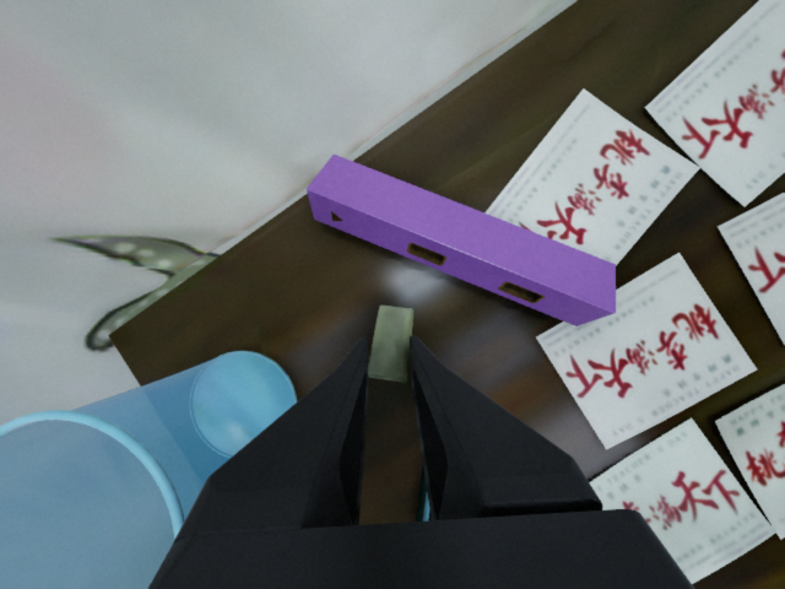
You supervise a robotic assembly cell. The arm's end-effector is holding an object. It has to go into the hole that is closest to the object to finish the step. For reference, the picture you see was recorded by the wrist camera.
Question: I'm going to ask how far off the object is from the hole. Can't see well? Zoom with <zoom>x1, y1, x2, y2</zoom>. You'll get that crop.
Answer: <zoom>290, 220, 480, 410</zoom>
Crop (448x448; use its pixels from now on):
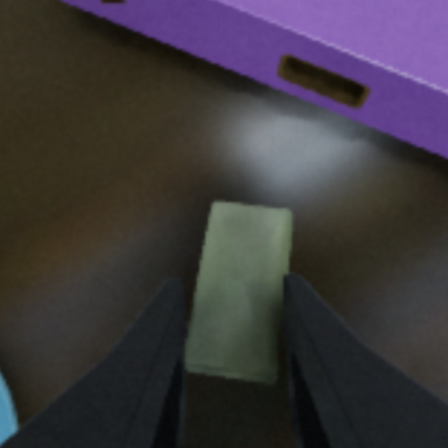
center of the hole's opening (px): [322, 82]
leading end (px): [252, 210]
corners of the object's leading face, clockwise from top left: [212, 197], [294, 208], [292, 223], [213, 213]
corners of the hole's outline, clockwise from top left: [287, 55], [367, 87], [355, 107], [280, 77]
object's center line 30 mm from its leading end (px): [233, 343]
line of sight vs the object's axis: 62 degrees
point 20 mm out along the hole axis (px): [295, 148]
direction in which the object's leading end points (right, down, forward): [0.14, -0.85, 0.51]
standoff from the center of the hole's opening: 37 mm
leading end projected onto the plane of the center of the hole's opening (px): [305, 86]
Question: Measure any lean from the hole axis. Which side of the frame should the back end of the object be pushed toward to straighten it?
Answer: Left
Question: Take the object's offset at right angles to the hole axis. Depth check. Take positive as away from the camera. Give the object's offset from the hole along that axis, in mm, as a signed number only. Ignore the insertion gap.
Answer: +4
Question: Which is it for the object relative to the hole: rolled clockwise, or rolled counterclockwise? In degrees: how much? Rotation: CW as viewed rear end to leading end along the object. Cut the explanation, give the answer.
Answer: counterclockwise, 9 degrees
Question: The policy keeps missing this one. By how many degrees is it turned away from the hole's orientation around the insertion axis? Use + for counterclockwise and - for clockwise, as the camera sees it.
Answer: 9°
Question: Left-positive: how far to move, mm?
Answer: -3 mm
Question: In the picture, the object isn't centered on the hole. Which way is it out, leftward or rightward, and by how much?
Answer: Leftward, 3 mm
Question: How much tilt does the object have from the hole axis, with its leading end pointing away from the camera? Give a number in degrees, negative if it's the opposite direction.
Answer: 7
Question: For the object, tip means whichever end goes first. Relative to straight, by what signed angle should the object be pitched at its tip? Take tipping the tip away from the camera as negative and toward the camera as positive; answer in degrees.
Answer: +7°
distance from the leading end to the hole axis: 5 mm
